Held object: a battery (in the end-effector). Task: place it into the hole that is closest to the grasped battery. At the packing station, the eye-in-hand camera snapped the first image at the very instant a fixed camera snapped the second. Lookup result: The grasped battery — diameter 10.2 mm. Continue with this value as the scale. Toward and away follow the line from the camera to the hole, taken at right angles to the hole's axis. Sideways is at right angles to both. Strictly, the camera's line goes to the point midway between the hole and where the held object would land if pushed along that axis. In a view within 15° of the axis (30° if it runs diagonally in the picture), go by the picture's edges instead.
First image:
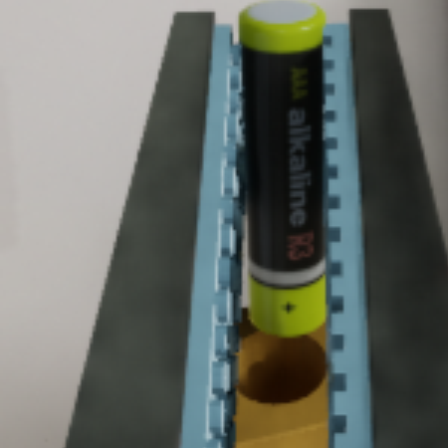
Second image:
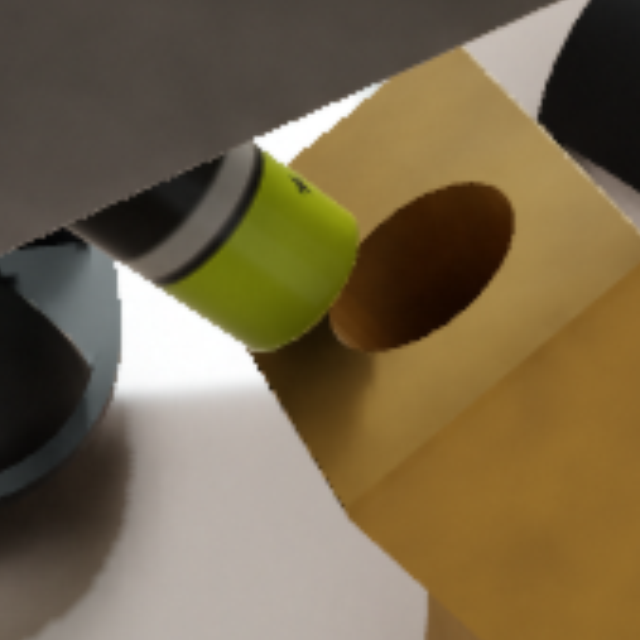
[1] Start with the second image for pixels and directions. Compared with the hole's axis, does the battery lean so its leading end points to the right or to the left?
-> Right

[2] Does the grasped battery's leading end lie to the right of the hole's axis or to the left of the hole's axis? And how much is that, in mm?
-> 5.7 mm left
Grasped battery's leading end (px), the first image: [288, 323]
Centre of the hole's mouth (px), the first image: [277, 365]
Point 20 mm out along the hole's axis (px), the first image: [269, 254]
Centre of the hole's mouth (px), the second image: [421, 265]
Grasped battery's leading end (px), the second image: [318, 294]
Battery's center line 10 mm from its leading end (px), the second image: [188, 202]
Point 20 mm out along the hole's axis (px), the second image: [208, 34]
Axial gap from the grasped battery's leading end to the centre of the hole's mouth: 1.0 mm
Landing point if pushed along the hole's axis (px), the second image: [328, 304]
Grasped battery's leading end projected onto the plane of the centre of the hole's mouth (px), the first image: [288, 328]
